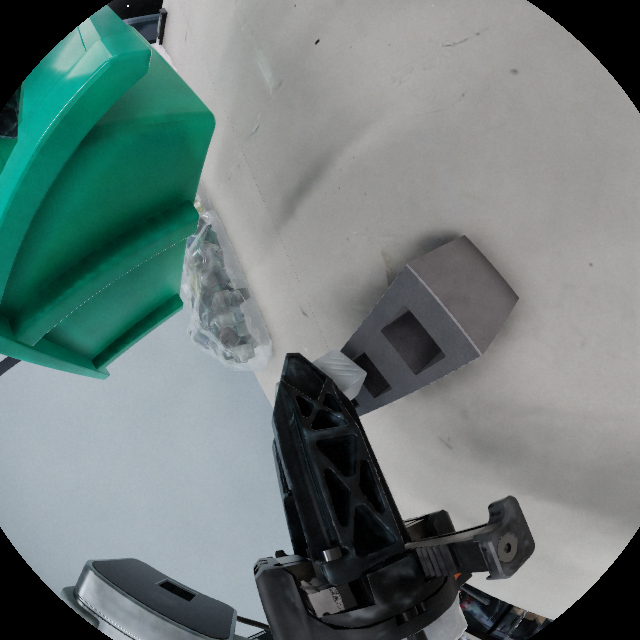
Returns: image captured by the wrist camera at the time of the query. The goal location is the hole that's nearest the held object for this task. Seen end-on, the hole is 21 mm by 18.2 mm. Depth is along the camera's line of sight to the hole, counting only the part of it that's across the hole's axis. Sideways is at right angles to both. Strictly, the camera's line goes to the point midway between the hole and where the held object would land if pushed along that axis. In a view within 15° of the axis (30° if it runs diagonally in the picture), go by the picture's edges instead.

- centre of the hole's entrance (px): [368, 375]
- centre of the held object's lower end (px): [347, 371]
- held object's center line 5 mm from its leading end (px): [340, 376]
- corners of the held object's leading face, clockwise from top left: [335, 346], [368, 372], [358, 395], [329, 370]
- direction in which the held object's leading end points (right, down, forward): [0.70, -0.34, 0.62]
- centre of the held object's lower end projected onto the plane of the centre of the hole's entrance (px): [353, 367]

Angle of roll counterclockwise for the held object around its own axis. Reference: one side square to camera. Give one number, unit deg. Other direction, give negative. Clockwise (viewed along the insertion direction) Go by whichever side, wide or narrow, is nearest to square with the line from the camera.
23

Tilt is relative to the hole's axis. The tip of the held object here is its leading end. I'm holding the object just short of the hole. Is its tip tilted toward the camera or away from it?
Away from the camera.

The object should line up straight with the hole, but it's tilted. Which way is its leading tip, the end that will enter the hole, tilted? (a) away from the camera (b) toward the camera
a

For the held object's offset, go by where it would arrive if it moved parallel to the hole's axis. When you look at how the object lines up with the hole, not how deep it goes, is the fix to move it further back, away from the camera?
No

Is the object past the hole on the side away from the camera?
Yes

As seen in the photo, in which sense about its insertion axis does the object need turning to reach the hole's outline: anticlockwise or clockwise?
clockwise

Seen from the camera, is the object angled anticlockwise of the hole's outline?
Yes

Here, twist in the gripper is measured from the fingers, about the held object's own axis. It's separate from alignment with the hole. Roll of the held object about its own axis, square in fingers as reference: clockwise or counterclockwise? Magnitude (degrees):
counterclockwise, 6 degrees
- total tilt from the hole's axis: 11 degrees
